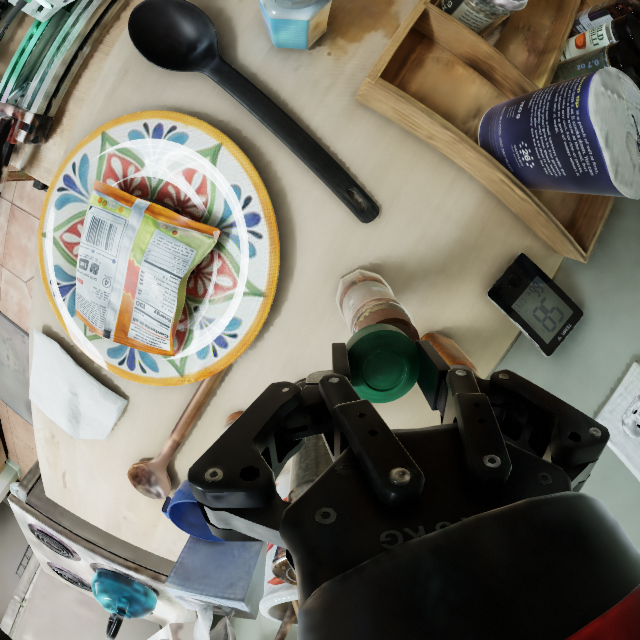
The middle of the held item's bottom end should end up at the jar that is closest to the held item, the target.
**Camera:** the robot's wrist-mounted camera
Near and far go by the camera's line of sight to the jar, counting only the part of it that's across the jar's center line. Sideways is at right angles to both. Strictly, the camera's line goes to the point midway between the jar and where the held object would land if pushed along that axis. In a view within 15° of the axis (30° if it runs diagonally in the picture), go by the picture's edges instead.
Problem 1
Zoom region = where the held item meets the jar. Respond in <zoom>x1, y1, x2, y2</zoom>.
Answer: <zoom>280, 280, 440, 440</zoom>
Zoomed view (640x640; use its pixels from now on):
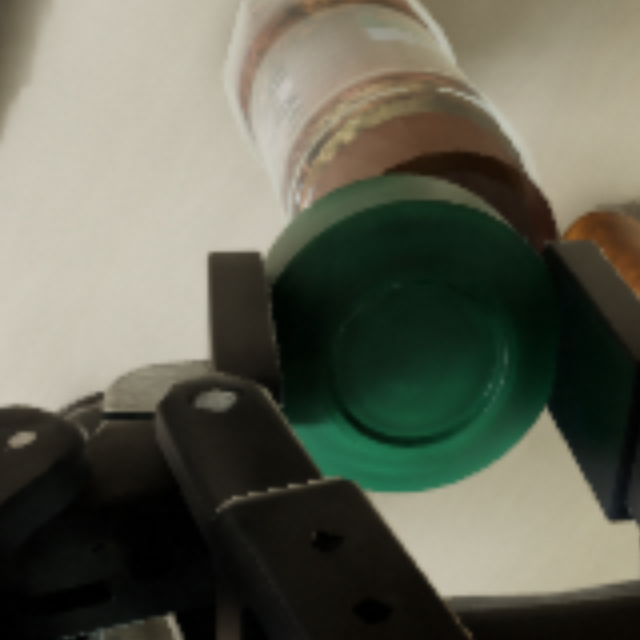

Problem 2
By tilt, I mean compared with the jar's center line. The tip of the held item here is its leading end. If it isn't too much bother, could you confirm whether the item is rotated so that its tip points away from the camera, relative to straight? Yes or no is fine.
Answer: Yes

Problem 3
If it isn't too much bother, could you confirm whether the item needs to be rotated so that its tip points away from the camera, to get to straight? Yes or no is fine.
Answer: No
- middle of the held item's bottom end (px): (393, 311)
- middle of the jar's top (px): (444, 268)
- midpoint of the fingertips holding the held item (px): (397, 309)
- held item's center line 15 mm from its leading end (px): (412, 352)
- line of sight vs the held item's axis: 23°
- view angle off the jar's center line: 31°
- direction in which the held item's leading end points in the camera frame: [0.01, -0.24, 0.97]
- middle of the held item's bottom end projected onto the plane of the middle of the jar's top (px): (387, 298)
